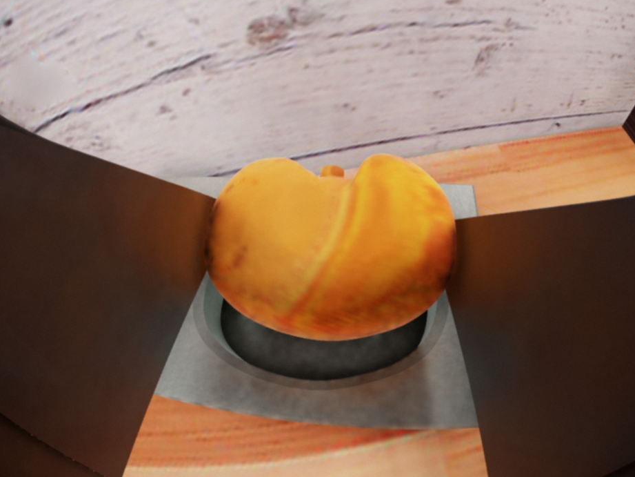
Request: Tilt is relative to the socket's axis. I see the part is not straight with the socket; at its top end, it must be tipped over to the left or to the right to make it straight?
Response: It must be tipped to the left.
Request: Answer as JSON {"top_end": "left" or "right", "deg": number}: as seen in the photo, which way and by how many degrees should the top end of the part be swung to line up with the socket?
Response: {"top_end": "left", "deg": 3}
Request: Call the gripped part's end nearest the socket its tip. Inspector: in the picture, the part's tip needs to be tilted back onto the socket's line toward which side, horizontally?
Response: Right
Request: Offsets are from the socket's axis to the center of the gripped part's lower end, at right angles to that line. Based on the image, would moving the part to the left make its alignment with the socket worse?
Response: No
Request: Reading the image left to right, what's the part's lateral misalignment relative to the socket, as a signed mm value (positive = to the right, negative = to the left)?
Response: +5.4 mm
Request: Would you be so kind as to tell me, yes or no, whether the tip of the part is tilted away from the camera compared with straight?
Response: Yes
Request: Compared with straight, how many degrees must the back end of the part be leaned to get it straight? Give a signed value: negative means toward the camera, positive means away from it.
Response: +15°
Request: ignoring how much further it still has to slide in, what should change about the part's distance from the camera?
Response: make it closer
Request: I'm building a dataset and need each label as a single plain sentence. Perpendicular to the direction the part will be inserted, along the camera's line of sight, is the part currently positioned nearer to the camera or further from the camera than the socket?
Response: It is positioned further from the camera.
